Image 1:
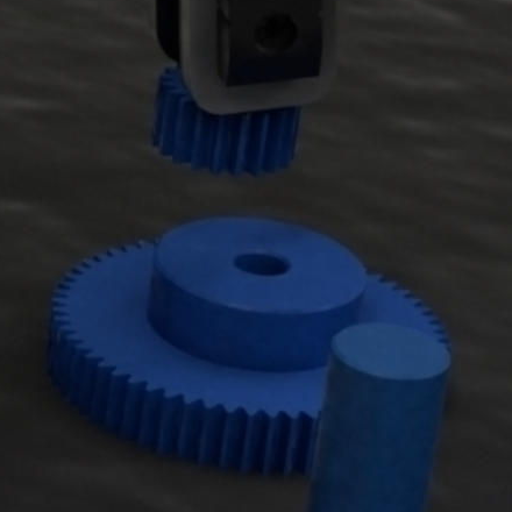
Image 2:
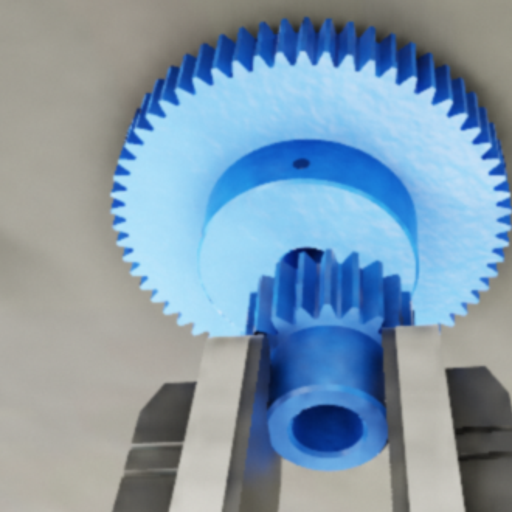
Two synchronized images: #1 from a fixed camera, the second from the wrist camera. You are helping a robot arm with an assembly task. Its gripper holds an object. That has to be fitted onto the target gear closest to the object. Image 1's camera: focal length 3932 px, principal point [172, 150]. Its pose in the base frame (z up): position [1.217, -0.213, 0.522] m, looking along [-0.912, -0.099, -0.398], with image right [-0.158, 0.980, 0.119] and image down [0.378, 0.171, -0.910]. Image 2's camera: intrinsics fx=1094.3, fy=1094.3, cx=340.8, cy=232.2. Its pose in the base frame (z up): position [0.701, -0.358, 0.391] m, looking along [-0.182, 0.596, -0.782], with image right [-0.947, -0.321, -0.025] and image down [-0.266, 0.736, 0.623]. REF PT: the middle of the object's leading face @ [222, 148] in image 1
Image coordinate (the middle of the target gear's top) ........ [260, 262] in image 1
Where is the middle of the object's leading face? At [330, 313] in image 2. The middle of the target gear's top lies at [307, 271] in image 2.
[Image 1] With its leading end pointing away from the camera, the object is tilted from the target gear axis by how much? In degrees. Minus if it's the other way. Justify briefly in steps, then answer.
Leading end at [222, 148]
10 mm back along its center line: [231, 87]
If it were straight, that would be at [230, 87]
The difference has a component of 0.4 px away from the camera
At about 2.54 px/mm, that's 0.4 / 2.54 = 0.2 mm
Its tail end leans asin(0.2 / 10) = 1° that way, so its leading end points toward the camera
=> -1
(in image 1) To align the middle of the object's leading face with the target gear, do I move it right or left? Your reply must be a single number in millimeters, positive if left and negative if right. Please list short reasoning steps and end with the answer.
Leading end at [222, 148], target gear at [260, 262]
Gap along the axis ≈ 16.9 mm
Pushed straight on, it lands at [208, 249]
Its miss has a component of 53.4 px left
Scale that way ≈ 6.55 px/mm
Offset = 53.4 / 6.55 = 8.2 mm
=> -8.2
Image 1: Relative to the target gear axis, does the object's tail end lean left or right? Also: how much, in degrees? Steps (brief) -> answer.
Leading end at [222, 148]
10 mm back along its center line: [231, 87]
If it were straight, that would be at [230, 87]
The difference has a component of 0.2 px right
At about 6.66 px/mm, that's 0.2 / 6.66 = 0.0 mm
Its tail end leans asin(0.0 / 10) = 0° that way
=> 0 deg
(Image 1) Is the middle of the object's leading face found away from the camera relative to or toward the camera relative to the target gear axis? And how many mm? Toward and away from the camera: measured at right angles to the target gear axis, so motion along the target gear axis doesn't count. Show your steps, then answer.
Image 1: leading end at [222, 148], target gear at [260, 262]
Image 2: leading end at [330, 313], target gear at [307, 271]
Let g be the gap along the axis, d the offset away from image 1's camera, and s the offset to the right in image 1
s ≈ -8.2 mm
In image 1 it looks 16.2 mm out along the axis: 0.91 g + 0.42 d = 16.2
In image 2 it looks 3.4 mm across the axis (right is positive): 0.99 d - 0.16 s = 3.4
Solving: g = 16.8 mm, d = 2.1 mm
=> Away, 2.1 mm
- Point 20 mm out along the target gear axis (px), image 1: [277, 142]
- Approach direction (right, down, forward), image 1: [-0.12, 0.91, 0.40]
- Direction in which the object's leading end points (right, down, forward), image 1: [-0.12, 0.92, 0.38]
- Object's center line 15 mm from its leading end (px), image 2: [328, 398]
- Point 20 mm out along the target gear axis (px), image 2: [300, 369]
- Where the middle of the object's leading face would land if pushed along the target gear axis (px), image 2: [334, 232]
